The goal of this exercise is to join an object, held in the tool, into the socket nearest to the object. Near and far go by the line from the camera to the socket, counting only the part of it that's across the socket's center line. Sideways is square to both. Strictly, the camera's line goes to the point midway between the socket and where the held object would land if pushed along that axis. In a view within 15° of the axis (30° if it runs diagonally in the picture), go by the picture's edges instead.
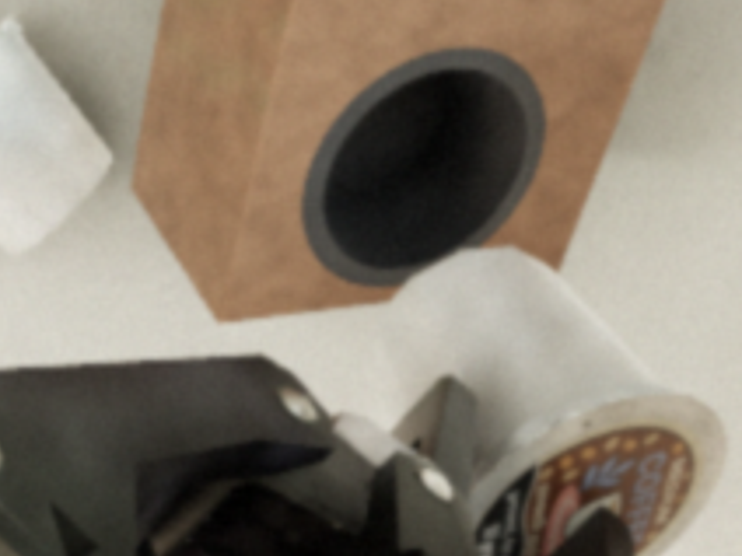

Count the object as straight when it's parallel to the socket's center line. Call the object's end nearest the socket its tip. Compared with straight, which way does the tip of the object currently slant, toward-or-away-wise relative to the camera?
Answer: Away from the camera

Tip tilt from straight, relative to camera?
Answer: 4° away from the camera.

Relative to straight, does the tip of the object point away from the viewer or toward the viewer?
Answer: away

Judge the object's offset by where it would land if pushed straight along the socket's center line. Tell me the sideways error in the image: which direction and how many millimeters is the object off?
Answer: Left, 15.0 mm

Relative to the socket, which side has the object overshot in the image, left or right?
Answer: Left

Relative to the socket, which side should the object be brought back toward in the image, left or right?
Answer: Right

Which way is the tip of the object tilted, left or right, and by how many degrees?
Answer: Right, 5 degrees
